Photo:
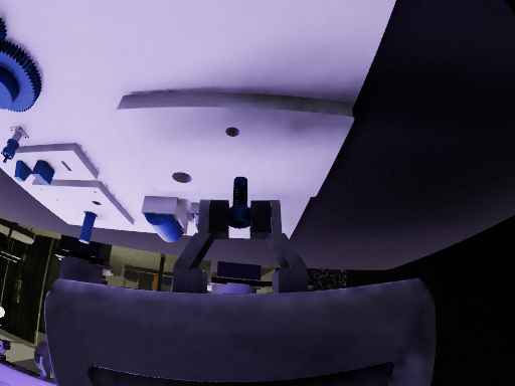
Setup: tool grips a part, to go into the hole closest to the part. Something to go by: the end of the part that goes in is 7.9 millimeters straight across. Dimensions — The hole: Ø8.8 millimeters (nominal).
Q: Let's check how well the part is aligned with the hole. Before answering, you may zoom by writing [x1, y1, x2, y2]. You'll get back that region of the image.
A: [170, 80, 340, 250]
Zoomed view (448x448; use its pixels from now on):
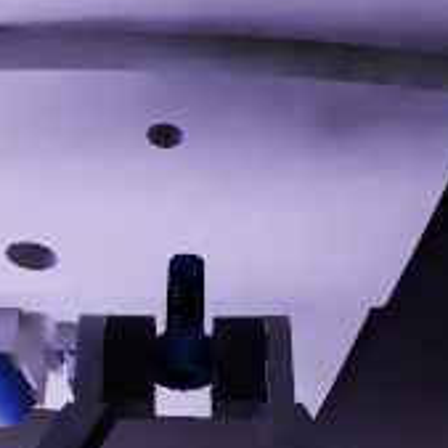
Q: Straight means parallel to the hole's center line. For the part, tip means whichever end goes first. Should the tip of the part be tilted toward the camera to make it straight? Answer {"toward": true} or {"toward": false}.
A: {"toward": true}
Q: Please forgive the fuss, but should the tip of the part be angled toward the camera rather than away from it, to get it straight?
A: Yes
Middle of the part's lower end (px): [186, 262]
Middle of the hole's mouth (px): [165, 136]
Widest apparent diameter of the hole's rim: 37 px
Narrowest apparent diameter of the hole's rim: 24 px
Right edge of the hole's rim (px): [183, 137]
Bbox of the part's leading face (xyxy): [168, 251, 204, 273]
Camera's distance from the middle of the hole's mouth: 16.9 cm
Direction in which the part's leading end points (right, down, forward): [-0.01, -0.83, 0.55]
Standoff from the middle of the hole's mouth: 34 mm
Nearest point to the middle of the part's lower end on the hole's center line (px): [154, 255]
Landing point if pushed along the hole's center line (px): [194, 143]
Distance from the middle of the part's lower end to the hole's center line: 7 mm
